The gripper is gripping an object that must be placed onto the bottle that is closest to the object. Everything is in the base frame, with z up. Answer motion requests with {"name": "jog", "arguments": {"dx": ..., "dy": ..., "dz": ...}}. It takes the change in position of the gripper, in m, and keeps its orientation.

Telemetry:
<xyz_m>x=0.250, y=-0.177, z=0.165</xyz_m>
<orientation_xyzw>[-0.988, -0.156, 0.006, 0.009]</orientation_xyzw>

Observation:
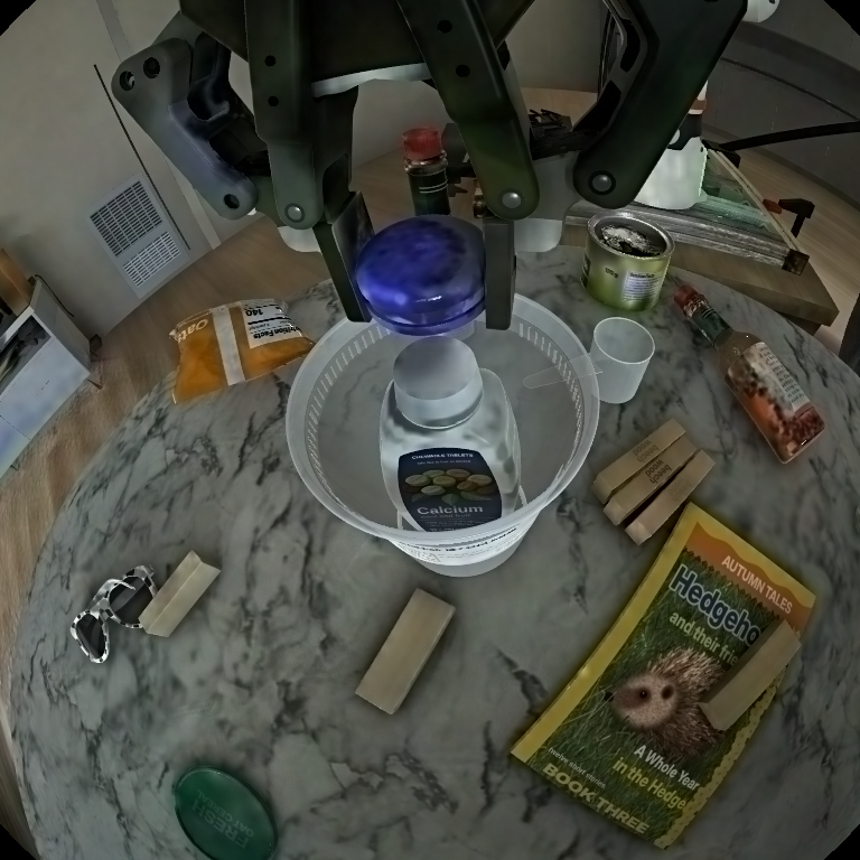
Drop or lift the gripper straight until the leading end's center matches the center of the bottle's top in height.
{"name": "jog", "arguments": {"dx": 0.000, "dy": 0.000, "dz": -0.033}}
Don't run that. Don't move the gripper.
{"name": "jog", "arguments": {"dx": 0.000, "dy": 0.000, "dz": 0.000}}
